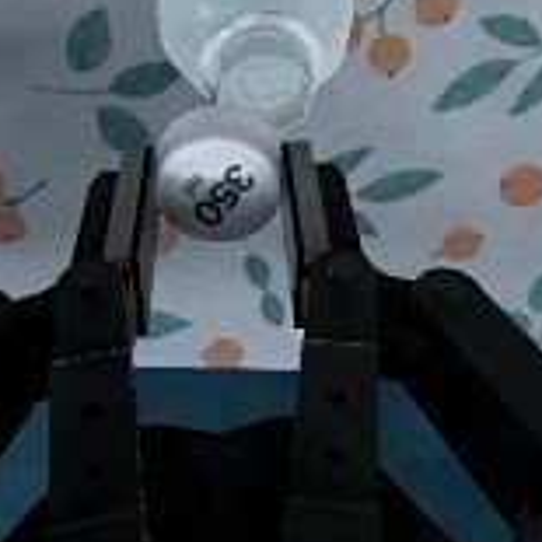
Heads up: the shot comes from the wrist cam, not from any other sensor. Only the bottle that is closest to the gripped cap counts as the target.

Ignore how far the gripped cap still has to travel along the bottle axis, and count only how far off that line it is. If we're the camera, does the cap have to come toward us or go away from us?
toward us

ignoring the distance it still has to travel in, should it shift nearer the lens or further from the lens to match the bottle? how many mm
nearer the lens, 11.2 mm

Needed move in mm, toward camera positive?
11.2 mm

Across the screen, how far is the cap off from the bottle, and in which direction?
11.7 mm to the left
